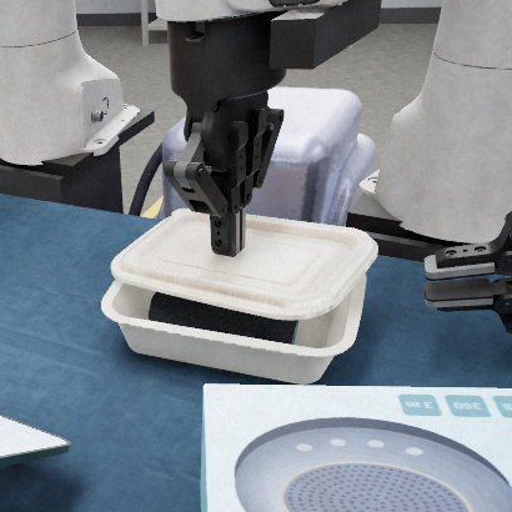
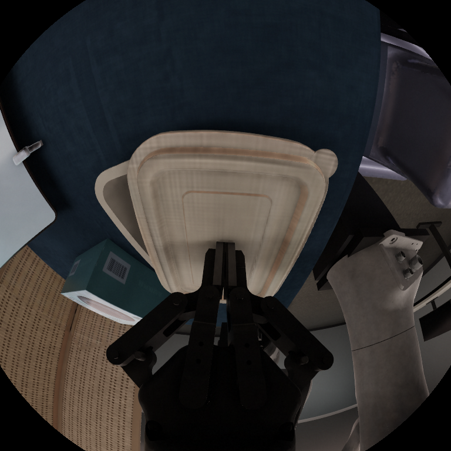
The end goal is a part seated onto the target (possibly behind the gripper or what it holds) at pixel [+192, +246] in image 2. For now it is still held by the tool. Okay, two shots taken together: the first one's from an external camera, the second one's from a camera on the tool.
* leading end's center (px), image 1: [235, 259]
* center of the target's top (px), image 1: [230, 289]
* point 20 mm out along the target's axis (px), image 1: [231, 267]
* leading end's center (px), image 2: [222, 250]
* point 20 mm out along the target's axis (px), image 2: [189, 265]
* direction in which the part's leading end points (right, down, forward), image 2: [0.03, -0.66, 0.75]
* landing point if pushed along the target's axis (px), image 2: [222, 241]
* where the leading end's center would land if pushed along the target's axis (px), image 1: [235, 269]

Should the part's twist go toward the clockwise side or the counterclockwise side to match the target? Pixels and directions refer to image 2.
counterclockwise

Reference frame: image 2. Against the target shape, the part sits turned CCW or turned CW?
CW

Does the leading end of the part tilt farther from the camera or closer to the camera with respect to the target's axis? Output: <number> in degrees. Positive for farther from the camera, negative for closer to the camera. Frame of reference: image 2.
5

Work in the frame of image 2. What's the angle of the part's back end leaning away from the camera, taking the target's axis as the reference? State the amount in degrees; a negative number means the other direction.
-5

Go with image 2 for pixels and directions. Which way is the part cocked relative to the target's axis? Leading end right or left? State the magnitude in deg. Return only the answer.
1° right

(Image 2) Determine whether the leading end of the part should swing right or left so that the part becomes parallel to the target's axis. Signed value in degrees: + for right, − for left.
-1

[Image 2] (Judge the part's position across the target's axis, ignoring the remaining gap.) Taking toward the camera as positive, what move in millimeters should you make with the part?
-13.2 mm

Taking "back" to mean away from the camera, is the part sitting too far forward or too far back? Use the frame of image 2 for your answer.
too far forward

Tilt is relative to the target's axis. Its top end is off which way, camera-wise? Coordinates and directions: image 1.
Away from the camera.

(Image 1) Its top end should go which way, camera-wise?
Toward the camera.

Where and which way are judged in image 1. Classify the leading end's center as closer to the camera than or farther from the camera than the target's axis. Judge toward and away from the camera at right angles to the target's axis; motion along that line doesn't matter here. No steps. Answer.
farther
